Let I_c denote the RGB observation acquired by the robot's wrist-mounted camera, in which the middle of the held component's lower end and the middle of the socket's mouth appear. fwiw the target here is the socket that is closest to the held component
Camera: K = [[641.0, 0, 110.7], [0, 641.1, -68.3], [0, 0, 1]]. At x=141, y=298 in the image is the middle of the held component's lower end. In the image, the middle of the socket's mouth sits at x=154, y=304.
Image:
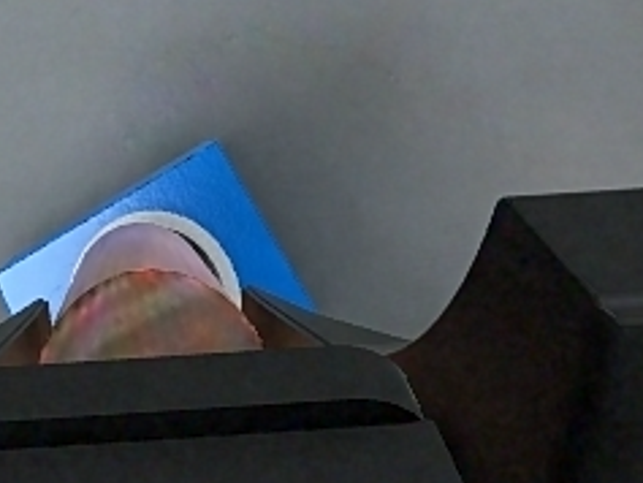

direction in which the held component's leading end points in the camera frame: [0.02, 0.33, 0.94]
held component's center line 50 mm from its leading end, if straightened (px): x=144, y=343
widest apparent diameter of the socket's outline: 162 px
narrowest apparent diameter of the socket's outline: 142 px
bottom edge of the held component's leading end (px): x=142, y=380
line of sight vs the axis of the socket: 12°
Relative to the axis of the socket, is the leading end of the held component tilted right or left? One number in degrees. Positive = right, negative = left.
-1
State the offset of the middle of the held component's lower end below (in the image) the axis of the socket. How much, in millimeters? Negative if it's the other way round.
-2.1
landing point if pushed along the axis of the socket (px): x=141, y=297
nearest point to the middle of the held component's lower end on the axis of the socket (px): x=154, y=306
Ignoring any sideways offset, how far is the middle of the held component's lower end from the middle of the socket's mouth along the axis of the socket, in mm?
Hard to tell when looking along the axis: roughly 0 to 17 mm. A look from the side would settle it.
